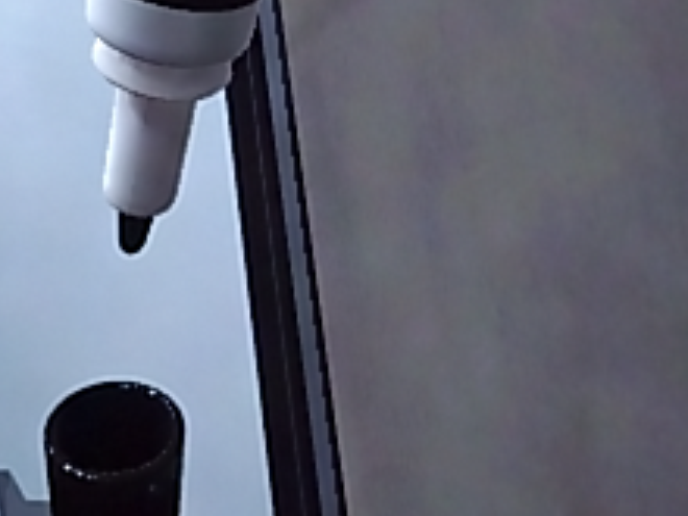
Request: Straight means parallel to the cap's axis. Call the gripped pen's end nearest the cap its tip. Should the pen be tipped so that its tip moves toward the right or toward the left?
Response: Its tip should move toward the right.
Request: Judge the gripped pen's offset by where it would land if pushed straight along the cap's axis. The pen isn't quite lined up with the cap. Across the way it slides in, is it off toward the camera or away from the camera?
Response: away
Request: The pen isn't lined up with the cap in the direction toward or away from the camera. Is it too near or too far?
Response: Too far
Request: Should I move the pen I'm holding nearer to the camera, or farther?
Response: I should move it nearer.
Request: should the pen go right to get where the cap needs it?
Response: no
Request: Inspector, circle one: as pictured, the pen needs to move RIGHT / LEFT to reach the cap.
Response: Left
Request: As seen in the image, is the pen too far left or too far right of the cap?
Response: Too far right
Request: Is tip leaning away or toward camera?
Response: away
